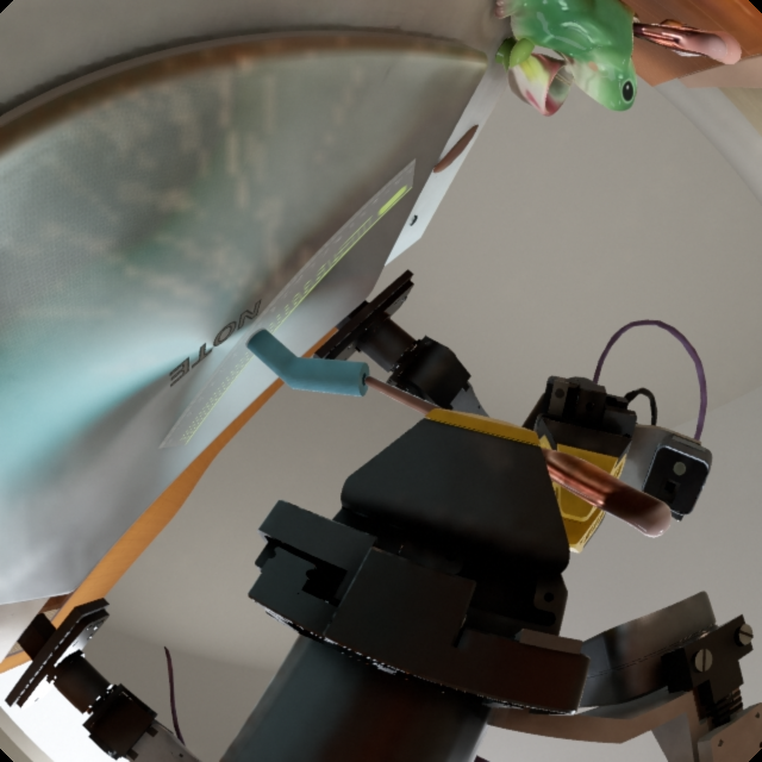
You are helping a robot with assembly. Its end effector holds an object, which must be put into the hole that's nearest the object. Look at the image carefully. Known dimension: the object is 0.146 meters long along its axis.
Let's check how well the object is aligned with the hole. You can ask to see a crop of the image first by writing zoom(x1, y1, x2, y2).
zoom(350, 310, 470, 430)
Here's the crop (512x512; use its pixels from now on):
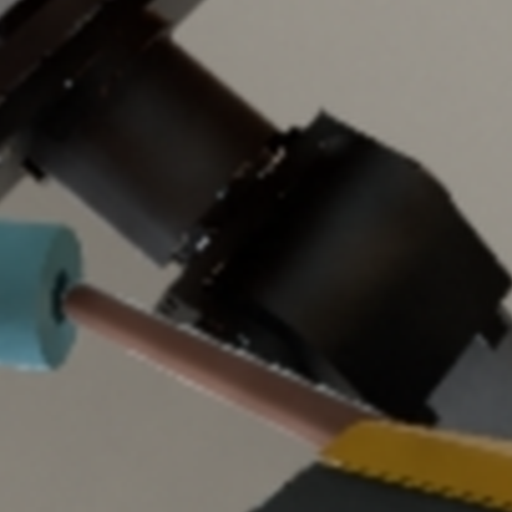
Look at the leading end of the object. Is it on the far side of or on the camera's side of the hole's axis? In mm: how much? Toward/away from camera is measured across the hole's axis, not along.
camera's side, 1.9 mm
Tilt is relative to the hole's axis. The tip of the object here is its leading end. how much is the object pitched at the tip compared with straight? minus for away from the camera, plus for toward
-17°
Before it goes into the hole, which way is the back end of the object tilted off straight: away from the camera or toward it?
The back end is tilted 17° toward the camera.
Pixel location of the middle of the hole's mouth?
(61, 297)
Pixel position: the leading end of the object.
(66, 295)
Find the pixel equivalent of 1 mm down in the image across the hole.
8.8
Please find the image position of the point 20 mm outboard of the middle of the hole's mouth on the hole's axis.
(233, 314)
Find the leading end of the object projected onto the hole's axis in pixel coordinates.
(71, 298)
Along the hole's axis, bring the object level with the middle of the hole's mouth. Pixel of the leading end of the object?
(56, 294)
